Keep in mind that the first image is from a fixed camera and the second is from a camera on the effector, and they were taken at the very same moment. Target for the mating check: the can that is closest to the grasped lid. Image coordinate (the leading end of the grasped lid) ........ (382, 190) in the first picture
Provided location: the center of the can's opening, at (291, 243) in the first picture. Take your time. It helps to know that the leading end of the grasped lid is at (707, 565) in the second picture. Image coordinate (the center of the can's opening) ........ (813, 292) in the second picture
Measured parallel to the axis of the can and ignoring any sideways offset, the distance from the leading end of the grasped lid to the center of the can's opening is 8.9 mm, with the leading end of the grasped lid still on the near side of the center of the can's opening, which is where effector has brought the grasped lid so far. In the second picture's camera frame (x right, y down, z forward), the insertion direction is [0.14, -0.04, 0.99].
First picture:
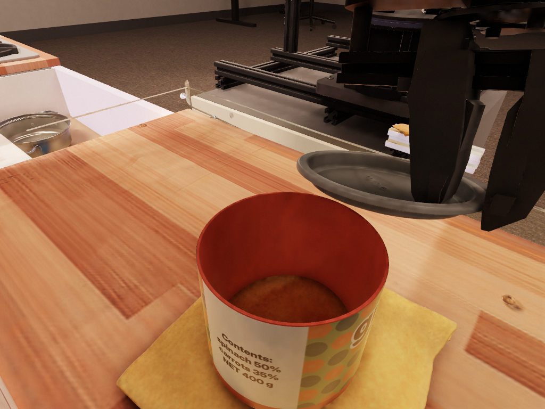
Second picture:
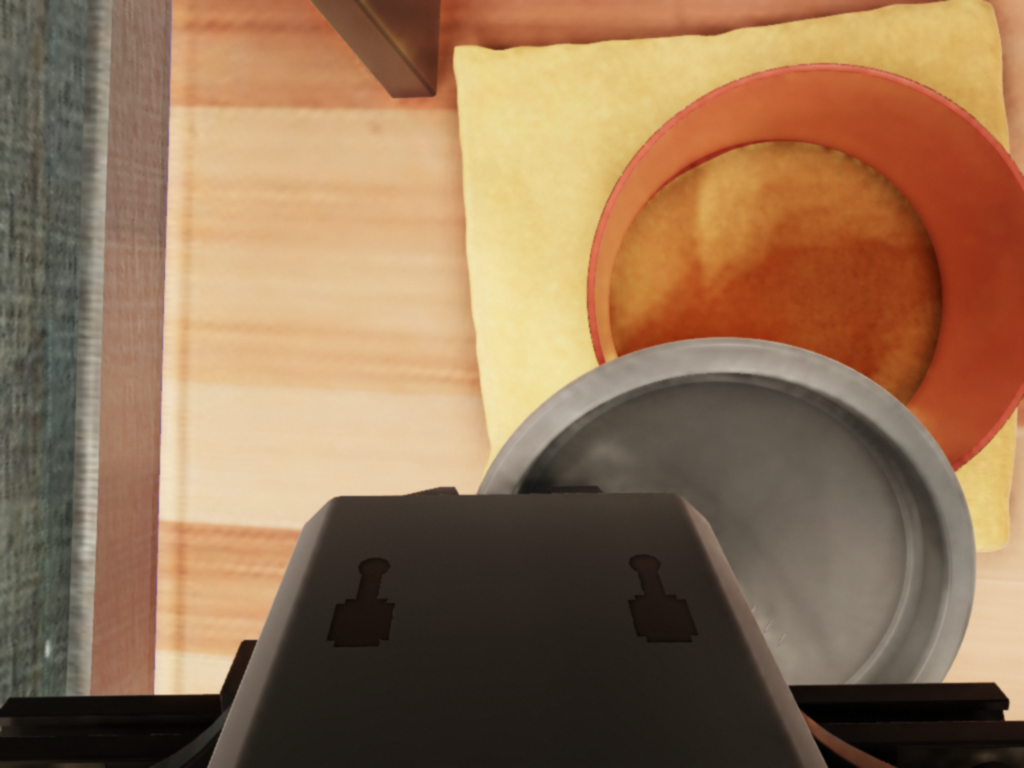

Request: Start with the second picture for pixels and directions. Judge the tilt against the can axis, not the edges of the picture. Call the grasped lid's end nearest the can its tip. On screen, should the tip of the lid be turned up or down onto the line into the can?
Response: down

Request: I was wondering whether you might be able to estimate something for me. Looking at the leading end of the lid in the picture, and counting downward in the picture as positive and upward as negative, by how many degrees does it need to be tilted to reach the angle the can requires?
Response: +14.0°

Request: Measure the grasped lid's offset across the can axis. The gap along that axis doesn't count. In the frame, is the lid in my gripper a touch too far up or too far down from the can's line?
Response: down

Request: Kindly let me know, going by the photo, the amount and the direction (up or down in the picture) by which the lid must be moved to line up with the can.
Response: Up, 37.2 mm

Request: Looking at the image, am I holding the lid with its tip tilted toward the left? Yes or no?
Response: Yes

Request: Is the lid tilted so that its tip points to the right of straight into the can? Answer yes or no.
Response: no

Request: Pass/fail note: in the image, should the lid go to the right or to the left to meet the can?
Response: To the right
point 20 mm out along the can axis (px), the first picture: (295, 194)
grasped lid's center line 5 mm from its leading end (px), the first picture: (385, 177)
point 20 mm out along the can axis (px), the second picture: (837, 285)
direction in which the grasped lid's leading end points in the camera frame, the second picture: [0.06, -0.29, 0.96]
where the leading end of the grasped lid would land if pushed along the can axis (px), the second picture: (704, 552)
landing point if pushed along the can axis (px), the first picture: (377, 209)
